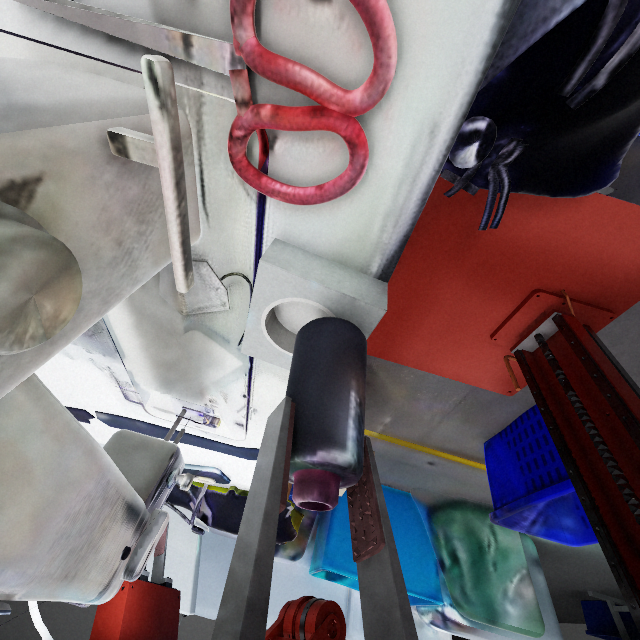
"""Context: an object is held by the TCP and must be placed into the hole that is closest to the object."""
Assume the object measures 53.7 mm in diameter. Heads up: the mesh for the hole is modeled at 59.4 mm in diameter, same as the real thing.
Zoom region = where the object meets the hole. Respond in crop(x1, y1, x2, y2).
crop(200, 270, 490, 560)
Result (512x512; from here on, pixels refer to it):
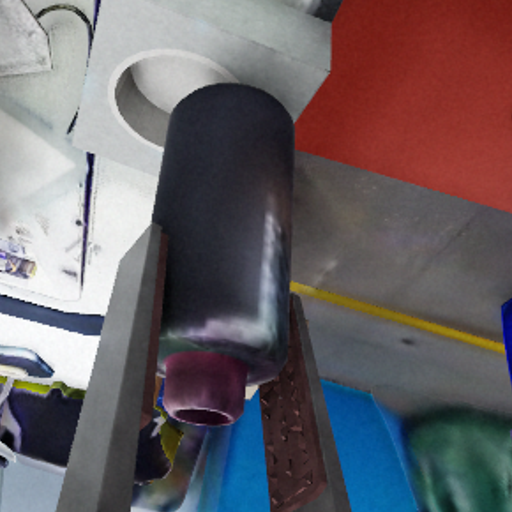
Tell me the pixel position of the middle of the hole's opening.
(178, 108)
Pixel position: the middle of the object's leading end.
(231, 125)
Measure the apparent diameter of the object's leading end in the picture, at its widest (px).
119 px
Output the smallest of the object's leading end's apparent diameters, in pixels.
82 px
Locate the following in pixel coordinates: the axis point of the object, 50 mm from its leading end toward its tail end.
(222, 228)
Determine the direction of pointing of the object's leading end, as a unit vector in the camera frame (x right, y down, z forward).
[0.10, -0.67, 0.74]
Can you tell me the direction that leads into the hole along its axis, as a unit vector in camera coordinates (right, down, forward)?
[0.19, -0.65, 0.74]
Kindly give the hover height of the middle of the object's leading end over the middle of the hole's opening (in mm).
5.3 mm
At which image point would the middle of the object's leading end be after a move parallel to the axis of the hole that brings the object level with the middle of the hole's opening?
(233, 117)
